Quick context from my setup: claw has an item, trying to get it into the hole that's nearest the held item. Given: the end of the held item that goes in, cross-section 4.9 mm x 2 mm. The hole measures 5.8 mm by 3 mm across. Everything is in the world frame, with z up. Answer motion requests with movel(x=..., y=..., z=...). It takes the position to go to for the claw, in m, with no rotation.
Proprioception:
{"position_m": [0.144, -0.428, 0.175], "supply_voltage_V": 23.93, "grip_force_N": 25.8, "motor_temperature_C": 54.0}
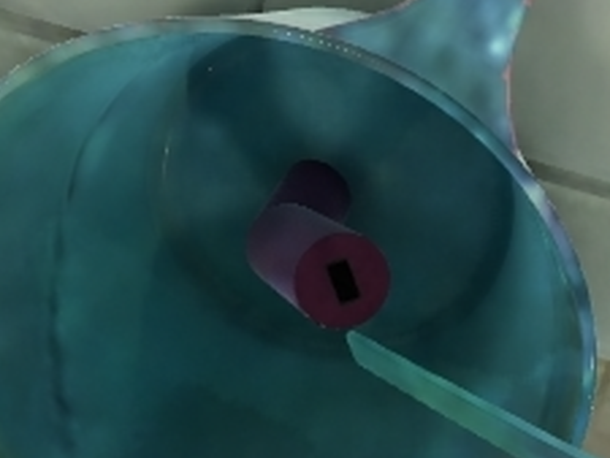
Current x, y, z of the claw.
[0.144, -0.428, 0.175]
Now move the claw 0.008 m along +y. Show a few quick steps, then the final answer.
Now at [0.144, -0.428, 0.175]
Move by [0.000, 0.008, 0.000]
x: 0.144 + 0.000 = 0.144
y: -0.428 + 0.008 = -0.420
z: 0.175 + 0.000 = 0.175
Final answer: movel(x=0.144, y=-0.420, z=0.175)
